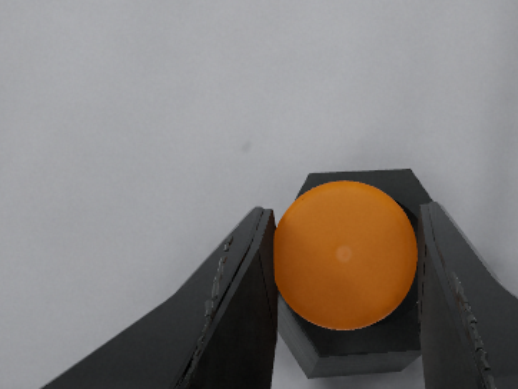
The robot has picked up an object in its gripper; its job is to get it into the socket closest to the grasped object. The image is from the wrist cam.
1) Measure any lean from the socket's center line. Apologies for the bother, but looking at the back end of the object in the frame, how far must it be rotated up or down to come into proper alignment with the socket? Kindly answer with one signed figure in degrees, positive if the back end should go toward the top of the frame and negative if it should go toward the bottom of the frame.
+10°
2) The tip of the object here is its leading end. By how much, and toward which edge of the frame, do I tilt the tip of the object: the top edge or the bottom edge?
10° toward the bottom edge
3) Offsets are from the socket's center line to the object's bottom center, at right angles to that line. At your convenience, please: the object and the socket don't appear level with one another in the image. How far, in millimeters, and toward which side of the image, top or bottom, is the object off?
Toward the bottom, 3.1 mm
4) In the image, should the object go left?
No
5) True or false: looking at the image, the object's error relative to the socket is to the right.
False
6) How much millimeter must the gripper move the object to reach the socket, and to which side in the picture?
4.7 mm to the right
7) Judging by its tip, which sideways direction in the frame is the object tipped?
Right
